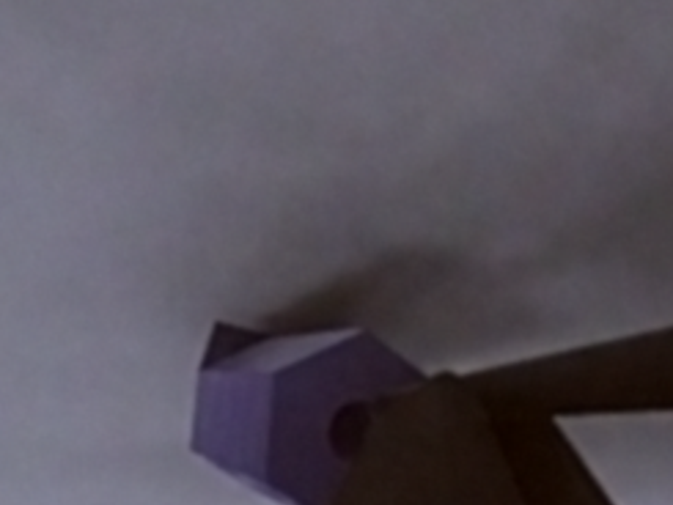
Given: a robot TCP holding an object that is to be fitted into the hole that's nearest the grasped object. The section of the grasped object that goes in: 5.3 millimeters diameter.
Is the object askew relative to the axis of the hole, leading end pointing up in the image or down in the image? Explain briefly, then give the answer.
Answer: Leading end at [380, 409]
50 mm back along its center line: [639, 373]
If it were straight, that would be at [640, 437]
The difference has a component of 62.8 px up in the image
At about 13.09 px/mm, that's 62.8 / 13.09 = 4.8 mm
Its tail end leans asin(4.8 / 50) = 6° that way, so its leading end points down in the image
Answer: down
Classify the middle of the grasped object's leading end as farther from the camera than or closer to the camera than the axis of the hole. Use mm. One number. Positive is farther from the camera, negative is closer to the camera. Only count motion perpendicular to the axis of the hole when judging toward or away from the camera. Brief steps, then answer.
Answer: Leading end at [380, 409], hole at [358, 432]
Gap along the axis ≈ 0.4 mm
Pushed straight in, it lands at [379, 409]
Its miss has a component of 17.1 px farther from the camera
Scale that way ≈ 7.23 px/mm
Offset = 17.1 / 7.23 = 2.4 mm
Answer: 2.4
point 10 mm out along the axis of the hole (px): [390, 437]
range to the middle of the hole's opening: 10.6 cm
